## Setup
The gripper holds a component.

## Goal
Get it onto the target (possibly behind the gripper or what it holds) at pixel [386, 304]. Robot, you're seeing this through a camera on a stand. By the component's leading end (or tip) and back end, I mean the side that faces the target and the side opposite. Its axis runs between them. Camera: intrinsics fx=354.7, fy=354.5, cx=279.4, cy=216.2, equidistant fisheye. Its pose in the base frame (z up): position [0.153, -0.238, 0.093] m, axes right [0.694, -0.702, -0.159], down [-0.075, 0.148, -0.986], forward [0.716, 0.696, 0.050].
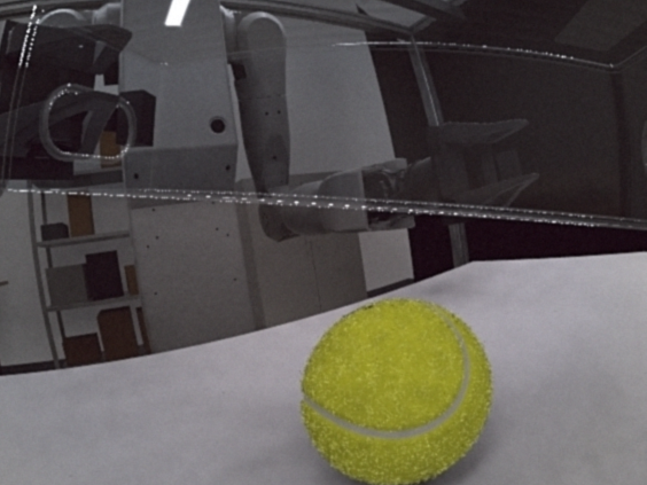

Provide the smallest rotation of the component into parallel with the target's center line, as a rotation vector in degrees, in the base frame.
[-13, -3, 0]

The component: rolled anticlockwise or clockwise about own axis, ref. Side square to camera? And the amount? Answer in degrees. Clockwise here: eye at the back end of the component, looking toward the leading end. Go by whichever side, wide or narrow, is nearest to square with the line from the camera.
4 degrees clockwise

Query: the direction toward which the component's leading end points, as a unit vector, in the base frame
[-0.05, 0.23, -0.97]

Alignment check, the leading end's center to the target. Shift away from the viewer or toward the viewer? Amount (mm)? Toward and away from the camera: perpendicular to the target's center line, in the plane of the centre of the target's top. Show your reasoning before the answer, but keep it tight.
Leading end at (371, 203), target at (386, 304)
Gap along the axis ≈ 33.0 mm
Pushed straight on, it lands at (387, 307)
Its miss has a component of 2.5 px toward the viewer
Scale that way ≈ 0.75 px/mm
Offset = 2.5 / 0.75 = 3.3 mm
Answer: 3.3 mm away

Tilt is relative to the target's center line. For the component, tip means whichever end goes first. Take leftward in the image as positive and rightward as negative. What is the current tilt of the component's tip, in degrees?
13°

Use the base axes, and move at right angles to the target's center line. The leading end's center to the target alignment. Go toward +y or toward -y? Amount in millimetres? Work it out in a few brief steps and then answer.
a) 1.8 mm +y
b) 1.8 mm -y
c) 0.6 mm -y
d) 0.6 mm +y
Move to the right ≈ -0.2 mm, along [0.49, -0.87, 0.00]
Move away from the viewer ≈ 3.3 mm, along [0.87, 0.49, 0.00]
y: -0.2 × -0.87 + 3.3 × 0.49 = 1.8 mm
Answer: a

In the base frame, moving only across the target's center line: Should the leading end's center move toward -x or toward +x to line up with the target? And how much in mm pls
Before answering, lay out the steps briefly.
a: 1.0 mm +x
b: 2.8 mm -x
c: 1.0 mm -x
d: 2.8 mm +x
Move to the right ≈ -0.2 mm, along [0.49, -0.87, 0.00]
Move away from the viewer ≈ 3.3 mm, along [0.87, 0.49, 0.00]
x: -0.2 × 0.49 + 3.3 × 0.87 = 2.8 mm
Answer: d

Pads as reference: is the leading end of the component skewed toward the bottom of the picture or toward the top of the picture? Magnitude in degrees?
89 degrees down

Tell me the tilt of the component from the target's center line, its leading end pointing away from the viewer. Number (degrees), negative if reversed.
4

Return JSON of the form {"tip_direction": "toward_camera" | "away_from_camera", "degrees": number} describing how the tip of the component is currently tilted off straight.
{"tip_direction": "away_from_camera", "degrees": 4}

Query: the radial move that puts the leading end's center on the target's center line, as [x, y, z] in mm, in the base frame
[2.8, 1.7, 0.0]
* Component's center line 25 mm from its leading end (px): (374, 124)
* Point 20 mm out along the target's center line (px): (377, 244)
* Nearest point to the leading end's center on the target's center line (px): (371, 204)
